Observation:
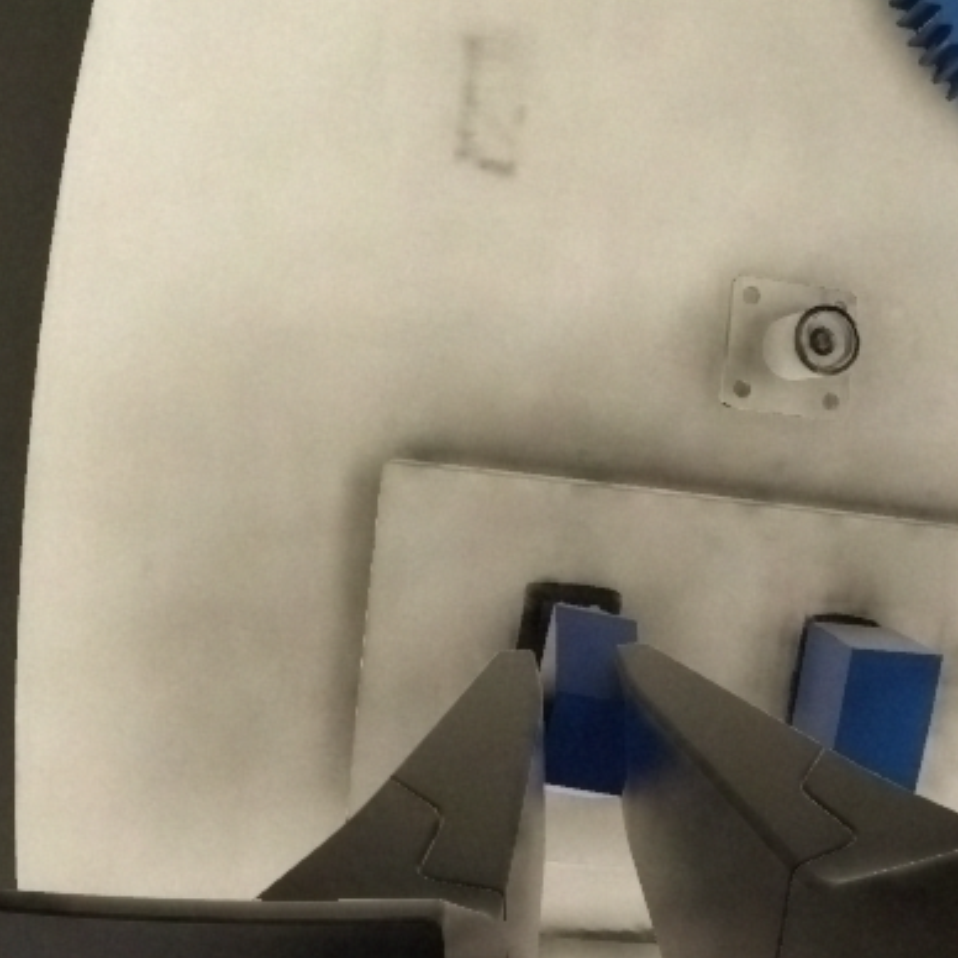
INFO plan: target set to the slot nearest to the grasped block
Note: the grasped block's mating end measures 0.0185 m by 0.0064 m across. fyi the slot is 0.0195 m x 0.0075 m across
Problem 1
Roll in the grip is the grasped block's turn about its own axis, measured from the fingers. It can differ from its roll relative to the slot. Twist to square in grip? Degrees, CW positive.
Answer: -14°
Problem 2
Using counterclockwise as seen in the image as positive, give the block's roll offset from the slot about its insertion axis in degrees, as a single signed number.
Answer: -5
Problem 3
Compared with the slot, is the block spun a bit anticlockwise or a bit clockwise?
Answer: clockwise
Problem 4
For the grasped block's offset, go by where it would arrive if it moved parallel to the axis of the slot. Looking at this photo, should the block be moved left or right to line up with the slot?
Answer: It should be moved left.
